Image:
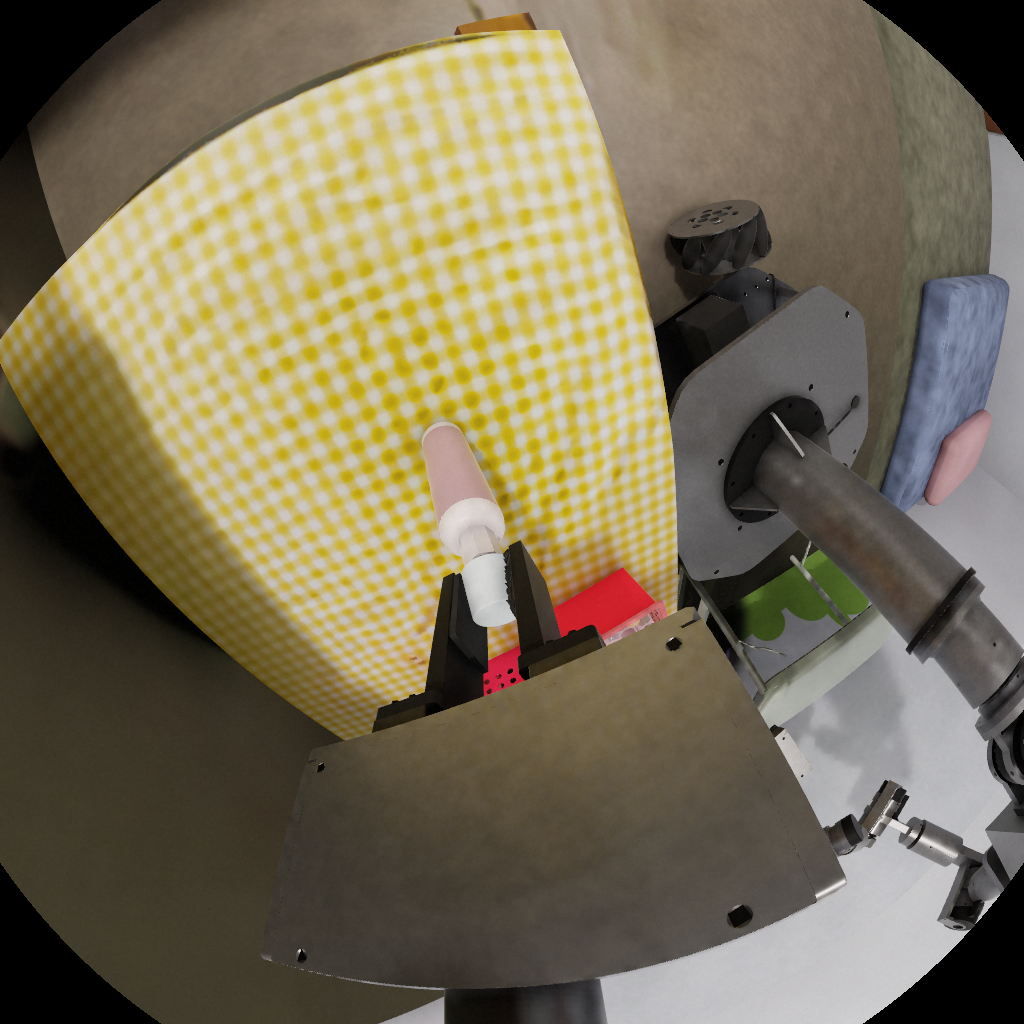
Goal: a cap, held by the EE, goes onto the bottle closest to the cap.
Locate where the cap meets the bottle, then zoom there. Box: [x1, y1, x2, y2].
[410, 530, 540, 660]
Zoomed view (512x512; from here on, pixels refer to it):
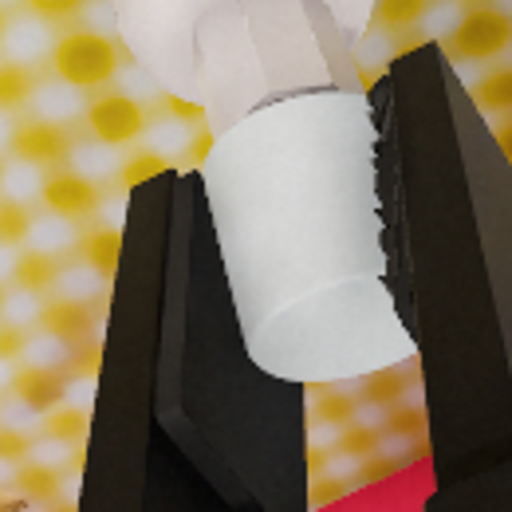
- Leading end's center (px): (303, 152)
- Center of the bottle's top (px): (298, 144)
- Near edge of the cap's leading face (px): (283, 98)
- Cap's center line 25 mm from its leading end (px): (354, 325)
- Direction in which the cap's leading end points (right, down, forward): [-0.27, -0.74, 0.62]
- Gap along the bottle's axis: 4.2 mm
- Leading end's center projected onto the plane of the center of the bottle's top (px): (295, 130)
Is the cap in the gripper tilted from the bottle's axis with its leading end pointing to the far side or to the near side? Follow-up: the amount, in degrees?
Near side, 13°
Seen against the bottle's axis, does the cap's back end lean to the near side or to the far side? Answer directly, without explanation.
Far side
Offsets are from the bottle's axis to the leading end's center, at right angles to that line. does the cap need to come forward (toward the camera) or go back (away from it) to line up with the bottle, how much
back, 2.5 mm
